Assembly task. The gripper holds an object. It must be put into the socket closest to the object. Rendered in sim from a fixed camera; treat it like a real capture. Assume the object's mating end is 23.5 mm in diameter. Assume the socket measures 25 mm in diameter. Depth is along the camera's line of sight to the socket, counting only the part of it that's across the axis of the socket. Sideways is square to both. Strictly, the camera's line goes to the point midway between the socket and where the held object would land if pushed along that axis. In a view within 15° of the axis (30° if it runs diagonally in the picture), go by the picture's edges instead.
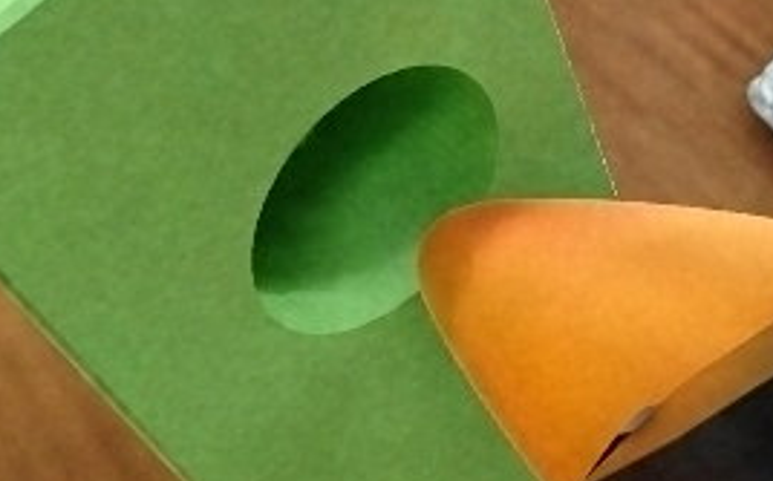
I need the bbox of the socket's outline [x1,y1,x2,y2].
[252, 64, 498, 333]
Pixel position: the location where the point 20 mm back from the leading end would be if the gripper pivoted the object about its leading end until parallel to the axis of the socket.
[603, 377]
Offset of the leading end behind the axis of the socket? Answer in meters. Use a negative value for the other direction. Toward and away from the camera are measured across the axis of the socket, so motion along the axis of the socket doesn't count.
0.0031
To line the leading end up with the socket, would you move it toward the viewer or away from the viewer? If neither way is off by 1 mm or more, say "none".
Toward
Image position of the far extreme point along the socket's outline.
[449, 258]
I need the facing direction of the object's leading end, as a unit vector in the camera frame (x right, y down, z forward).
[-0.76, -0.40, 0.51]
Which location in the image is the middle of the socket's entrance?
[381, 203]
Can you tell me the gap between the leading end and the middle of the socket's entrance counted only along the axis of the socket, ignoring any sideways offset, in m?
0.0040 m
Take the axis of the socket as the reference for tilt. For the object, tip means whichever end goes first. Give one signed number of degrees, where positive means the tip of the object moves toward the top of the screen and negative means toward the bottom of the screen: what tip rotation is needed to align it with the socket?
8
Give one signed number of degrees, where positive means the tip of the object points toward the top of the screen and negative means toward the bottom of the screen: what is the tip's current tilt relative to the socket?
-8
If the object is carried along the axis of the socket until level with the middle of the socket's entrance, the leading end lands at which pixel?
[400, 214]
